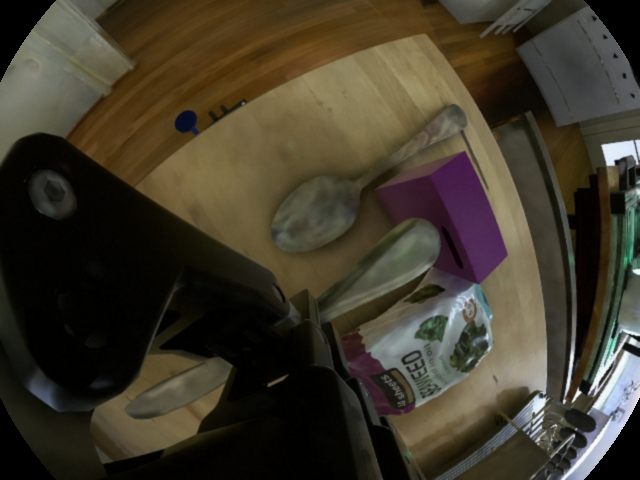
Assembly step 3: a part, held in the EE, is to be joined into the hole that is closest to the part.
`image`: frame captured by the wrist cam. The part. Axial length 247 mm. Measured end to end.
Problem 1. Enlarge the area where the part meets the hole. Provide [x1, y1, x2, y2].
[250, 120, 490, 360]
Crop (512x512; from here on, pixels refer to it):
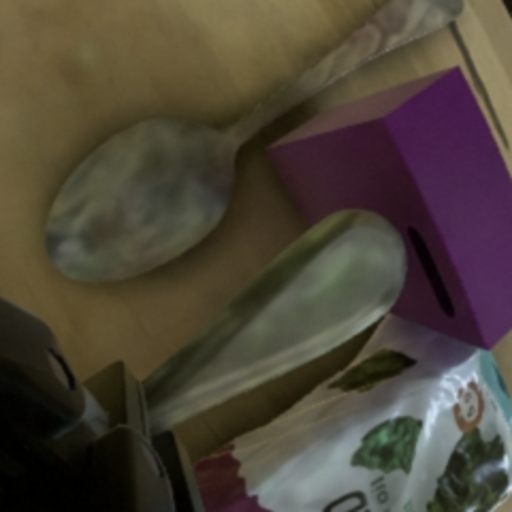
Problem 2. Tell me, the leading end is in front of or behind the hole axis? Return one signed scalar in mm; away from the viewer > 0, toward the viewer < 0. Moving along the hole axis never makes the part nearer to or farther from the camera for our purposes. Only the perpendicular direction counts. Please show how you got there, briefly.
Leading end at x=398, y=235, hole at x=432, y=273
Gap along the axis ≈ 6.4 mm
Pushed straight in, it lands at x=418, y=219
Its miss has a component of 21.4 px toward the viewer
Scale that way ≈ 1.93 px/mm
Offset = 21.4 / 1.93 = 11.1 mm
Answer: -11.1
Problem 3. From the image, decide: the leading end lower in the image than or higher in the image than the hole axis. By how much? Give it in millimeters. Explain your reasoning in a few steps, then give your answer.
Leading end at x=398, y=235, hole at x=432, y=273
Gap along the axis ≈ 6.4 mm
Pushed straight in, it lands at x=418, y=219
Its miss has a component of 50.6 px toward the top of the picture
Scale that way ≈ 4.26 px/mm
Offset = 50.6 / 4.26 = 11.9 mm
Answer: 11.9 mm higher
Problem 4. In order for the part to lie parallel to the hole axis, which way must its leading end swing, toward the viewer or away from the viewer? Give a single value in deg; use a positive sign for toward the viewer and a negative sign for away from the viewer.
-4
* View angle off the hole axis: 64°
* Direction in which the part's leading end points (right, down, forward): [0.82, -0.57, -0.03]
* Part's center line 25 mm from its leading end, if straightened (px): x=312, y=301
